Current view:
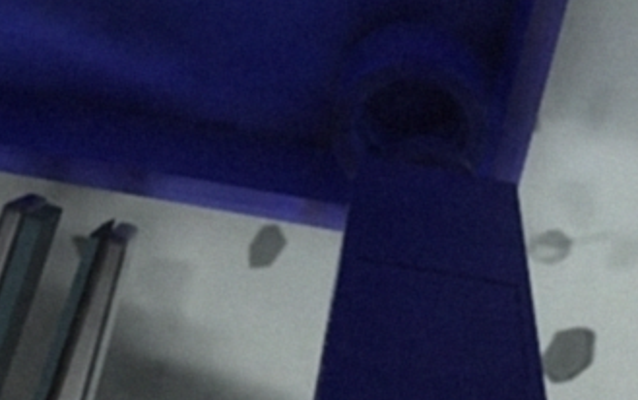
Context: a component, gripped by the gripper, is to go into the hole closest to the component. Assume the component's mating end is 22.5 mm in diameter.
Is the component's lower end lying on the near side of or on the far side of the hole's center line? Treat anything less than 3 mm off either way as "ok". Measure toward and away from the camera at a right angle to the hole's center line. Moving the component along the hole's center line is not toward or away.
Far side
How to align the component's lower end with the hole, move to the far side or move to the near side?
Near side
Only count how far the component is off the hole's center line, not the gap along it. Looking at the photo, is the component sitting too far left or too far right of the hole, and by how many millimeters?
Too far right, 3.2 mm
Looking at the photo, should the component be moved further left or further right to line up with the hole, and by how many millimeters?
Further left, 3.2 mm
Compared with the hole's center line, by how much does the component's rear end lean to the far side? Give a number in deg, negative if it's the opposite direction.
-1
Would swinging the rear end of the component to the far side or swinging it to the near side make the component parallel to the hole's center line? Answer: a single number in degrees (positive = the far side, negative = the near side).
+1
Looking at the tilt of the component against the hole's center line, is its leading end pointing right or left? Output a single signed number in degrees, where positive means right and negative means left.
0
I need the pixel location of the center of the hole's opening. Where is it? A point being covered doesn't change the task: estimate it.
(409, 136)
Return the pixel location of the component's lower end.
(423, 179)
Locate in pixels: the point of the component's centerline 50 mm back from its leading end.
(419, 307)
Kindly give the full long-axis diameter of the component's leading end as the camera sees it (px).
98 px
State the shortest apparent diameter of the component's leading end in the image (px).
88 px
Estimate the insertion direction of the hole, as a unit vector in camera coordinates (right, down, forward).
[-0.04, -0.47, 0.88]
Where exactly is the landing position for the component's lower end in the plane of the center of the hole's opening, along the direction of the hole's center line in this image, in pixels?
(423, 174)
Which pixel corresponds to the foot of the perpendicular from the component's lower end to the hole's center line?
(409, 140)
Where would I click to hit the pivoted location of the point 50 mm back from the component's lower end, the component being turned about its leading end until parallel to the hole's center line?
(421, 311)
